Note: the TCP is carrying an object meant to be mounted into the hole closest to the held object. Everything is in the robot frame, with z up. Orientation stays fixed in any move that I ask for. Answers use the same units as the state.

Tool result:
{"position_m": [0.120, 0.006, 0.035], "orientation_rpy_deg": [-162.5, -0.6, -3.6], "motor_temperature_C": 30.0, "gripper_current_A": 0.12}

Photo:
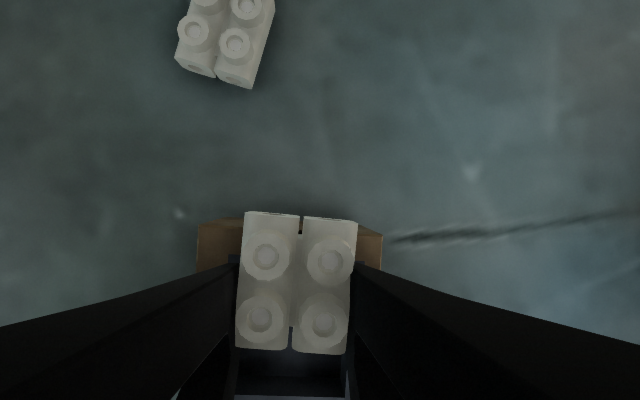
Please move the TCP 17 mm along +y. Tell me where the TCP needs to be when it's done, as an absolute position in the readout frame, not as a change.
[0.120, 0.023, 0.035]
